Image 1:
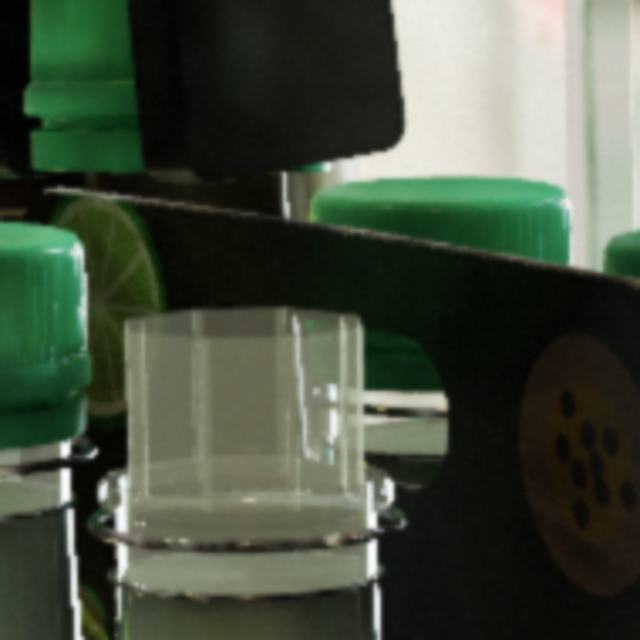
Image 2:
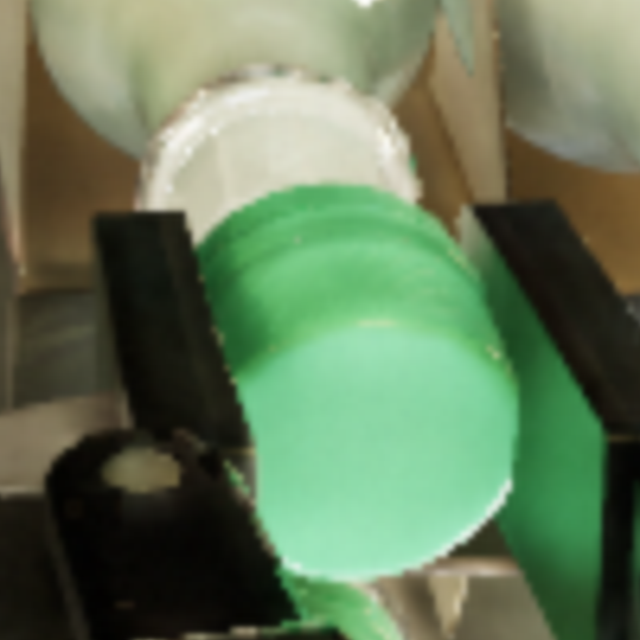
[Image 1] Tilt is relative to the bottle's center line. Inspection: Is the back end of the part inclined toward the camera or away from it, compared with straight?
The back end is inclined 5° away from the camera.

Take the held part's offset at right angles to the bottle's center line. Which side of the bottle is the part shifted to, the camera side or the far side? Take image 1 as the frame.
The camera side, 2.8 mm.

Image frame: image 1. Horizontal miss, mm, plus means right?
-5.0 mm
